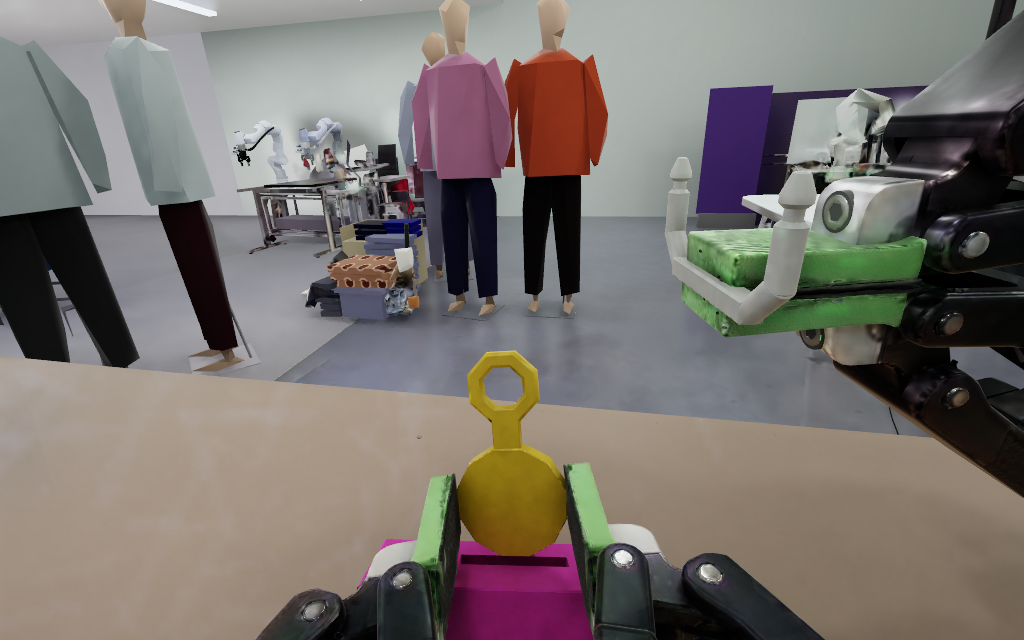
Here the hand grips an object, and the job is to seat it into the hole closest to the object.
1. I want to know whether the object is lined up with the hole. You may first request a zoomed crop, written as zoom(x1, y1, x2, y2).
zoom(350, 250, 700, 600)
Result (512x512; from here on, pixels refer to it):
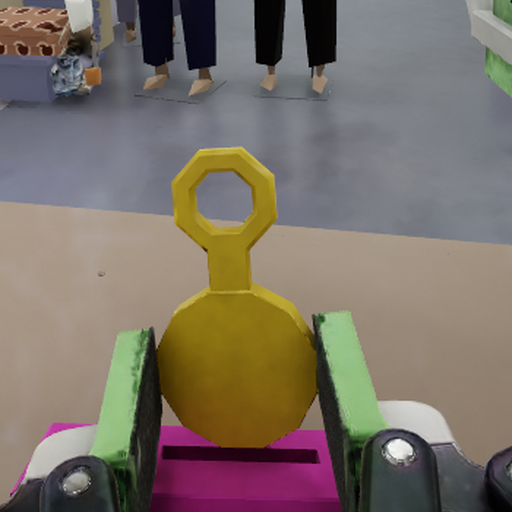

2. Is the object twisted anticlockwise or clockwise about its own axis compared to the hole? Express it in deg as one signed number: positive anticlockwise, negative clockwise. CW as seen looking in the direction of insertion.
-11

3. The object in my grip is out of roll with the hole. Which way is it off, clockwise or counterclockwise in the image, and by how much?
Clockwise, by 11°.

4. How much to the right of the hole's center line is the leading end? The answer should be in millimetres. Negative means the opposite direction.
1

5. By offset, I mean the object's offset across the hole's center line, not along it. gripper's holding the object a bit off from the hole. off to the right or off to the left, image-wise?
to the right

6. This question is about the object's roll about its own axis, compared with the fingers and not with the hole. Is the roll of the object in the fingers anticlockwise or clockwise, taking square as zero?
Clockwise

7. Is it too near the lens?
Yes

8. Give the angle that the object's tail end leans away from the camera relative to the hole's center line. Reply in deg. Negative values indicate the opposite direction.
-6

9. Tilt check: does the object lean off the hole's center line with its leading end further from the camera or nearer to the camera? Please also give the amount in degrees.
6 deg further
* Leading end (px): x=243, y=441
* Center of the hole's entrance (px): x=239, y=454
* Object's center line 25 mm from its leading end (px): x=235, y=334
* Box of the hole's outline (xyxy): [159, 445, 320, 463]
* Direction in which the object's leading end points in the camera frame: [0.08, 0.99, 0.06]
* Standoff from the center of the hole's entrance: 4 mm
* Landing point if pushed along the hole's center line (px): x=243, y=459
